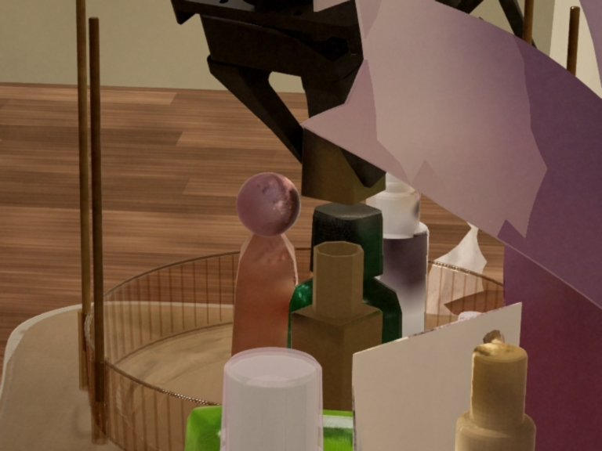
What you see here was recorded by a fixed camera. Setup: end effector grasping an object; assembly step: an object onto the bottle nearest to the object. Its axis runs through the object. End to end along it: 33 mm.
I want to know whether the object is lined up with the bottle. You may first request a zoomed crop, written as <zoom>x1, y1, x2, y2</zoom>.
<zoom>270, 130, 420, 280</zoom>
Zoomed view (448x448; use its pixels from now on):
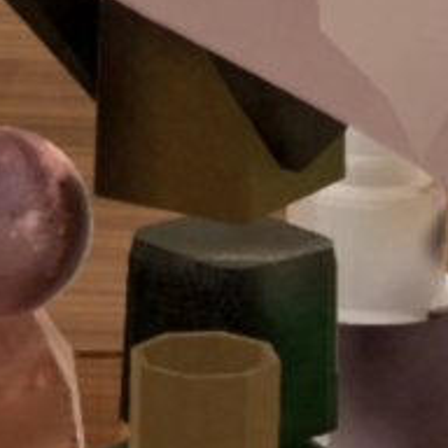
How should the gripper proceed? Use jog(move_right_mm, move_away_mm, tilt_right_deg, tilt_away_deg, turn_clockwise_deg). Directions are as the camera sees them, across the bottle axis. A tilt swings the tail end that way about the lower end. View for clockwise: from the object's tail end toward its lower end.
jog(-1.6, 6.8, 1, 1, 0)
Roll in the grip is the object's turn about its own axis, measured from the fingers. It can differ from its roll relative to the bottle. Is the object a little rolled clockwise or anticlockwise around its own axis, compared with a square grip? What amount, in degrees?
Anticlockwise, 6°
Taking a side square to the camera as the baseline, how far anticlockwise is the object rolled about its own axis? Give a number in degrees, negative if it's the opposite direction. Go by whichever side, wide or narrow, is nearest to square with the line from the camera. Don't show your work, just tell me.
-32
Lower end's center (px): (220, 185)
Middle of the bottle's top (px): (205, 354)
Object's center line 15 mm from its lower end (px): (221, 90)
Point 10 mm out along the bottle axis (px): (207, 293)
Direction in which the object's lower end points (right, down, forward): [-0.01, 0.95, 0.32]
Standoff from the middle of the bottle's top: 0.0294 m
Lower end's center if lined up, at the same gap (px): (210, 172)
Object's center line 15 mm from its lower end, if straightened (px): (222, 89)
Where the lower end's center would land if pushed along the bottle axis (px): (215, 369)
